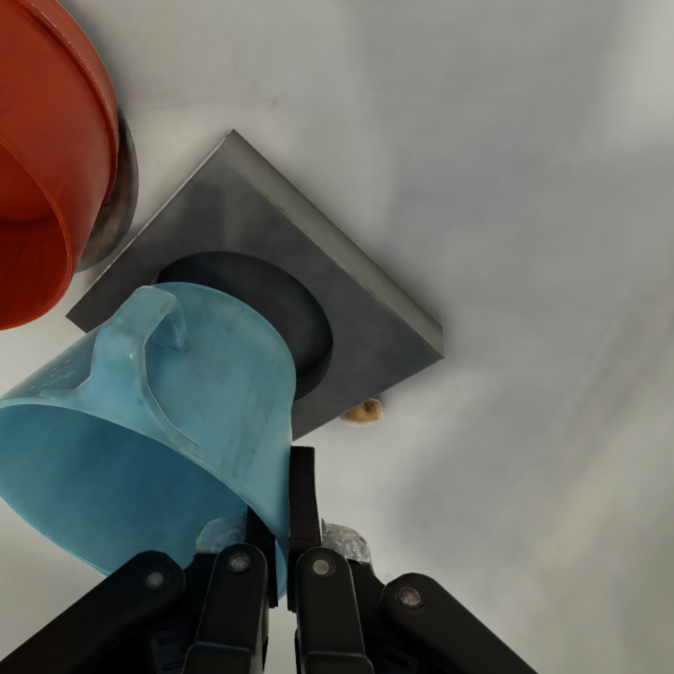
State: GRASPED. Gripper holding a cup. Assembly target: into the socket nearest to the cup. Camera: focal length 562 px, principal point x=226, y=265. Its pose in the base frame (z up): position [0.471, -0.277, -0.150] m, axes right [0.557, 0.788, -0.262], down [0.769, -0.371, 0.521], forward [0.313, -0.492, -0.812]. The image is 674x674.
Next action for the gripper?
Swing the cup's tail end 2° right and 8° towards the camera, pivoting on its leading end. Shift the cup 7.1 mm right and 3.7 mm towards the camera. Then push it straight in.

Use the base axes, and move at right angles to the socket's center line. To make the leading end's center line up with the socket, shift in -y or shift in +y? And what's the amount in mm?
+y, 7.2 mm

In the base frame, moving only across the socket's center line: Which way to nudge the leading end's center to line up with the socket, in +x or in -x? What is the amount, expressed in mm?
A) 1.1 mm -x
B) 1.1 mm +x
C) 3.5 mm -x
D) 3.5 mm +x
D

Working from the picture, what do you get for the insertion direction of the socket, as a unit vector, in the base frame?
[0.00, 0.00, -1.00]

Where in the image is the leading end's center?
x=206, y=351

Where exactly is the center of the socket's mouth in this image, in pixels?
x=233, y=336

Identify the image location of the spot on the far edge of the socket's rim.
x=206, y=397

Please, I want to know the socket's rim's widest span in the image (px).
198 px

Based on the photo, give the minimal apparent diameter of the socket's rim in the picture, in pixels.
148 px

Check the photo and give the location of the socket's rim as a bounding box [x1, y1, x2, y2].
[142, 251, 333, 408]

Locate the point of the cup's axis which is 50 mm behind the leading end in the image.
x=146, y=470

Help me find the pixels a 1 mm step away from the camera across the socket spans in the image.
2.0

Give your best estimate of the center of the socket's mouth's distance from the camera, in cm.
21.1 cm

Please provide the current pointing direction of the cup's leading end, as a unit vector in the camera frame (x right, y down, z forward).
[0.33, -0.60, 0.73]

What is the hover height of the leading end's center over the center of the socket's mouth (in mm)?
9.1 mm

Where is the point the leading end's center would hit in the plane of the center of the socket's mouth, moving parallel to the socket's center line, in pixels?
x=213, y=335
